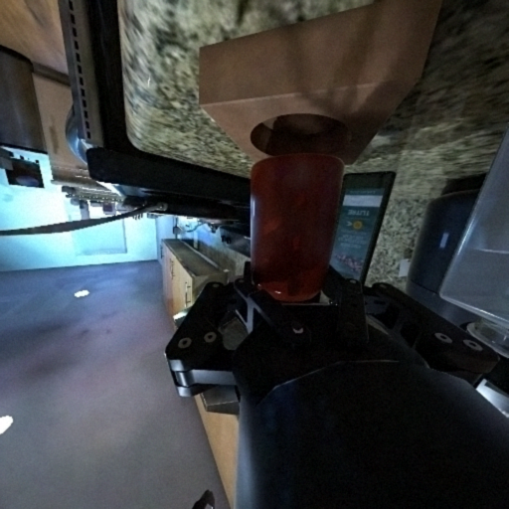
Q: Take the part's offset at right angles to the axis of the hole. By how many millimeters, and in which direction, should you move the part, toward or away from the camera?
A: 3.2 mm toward the camera
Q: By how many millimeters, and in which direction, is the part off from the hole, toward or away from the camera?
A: 3.2 mm away from the camera
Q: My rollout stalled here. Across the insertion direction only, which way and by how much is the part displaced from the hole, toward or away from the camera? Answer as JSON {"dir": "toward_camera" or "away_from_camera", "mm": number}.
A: {"dir": "away_from_camera", "mm": 3.2}
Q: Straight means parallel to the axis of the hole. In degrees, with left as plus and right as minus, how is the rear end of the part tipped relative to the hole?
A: -4°
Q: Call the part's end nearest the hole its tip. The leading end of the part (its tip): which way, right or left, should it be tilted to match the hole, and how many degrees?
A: Right, 4°
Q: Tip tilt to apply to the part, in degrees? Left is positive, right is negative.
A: -4°
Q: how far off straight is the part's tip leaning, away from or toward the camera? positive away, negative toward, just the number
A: -4°
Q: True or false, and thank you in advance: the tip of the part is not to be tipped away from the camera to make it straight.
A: False
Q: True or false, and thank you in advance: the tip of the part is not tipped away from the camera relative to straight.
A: True
